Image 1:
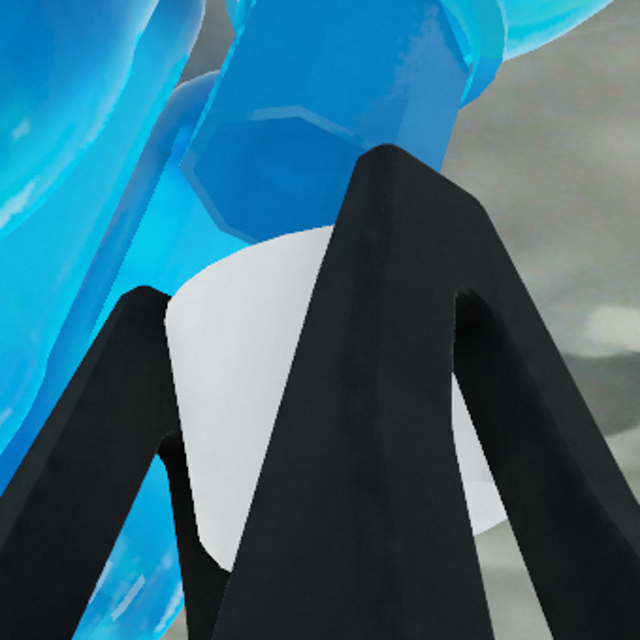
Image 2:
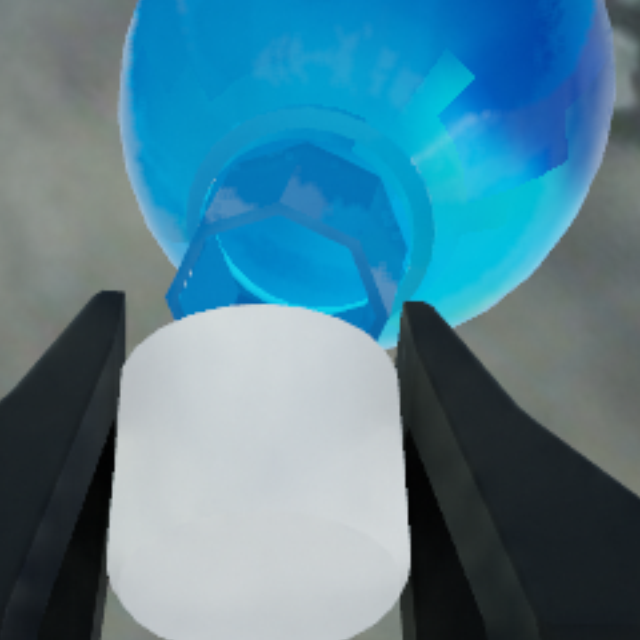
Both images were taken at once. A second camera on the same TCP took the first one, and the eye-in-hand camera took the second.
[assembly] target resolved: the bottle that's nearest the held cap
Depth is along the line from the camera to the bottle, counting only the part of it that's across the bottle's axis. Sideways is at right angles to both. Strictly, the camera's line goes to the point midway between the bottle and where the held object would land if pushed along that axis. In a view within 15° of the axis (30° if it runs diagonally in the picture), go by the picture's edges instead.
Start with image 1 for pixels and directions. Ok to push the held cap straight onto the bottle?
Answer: No. Tilt the held cap's tail end 28° to the left and 6° toward the viewer, pivoting on its leading end. Shift the held cap 5.2 mm to the left and 3.9 mm toward the viewer. Then slide it straight on.
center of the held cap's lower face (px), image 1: [319, 296]
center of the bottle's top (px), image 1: [300, 193]
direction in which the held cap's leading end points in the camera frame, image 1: [-0.18, -0.90, 0.41]
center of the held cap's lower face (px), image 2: [258, 392]
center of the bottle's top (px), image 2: [276, 307]
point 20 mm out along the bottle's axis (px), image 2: [243, 387]
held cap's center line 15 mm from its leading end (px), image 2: [259, 510]
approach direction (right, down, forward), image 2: [0.14, -0.34, 0.93]
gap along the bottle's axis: 8.3 mm
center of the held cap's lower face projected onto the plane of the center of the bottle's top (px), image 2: [271, 359]
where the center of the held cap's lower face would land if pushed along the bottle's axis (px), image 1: [341, 232]
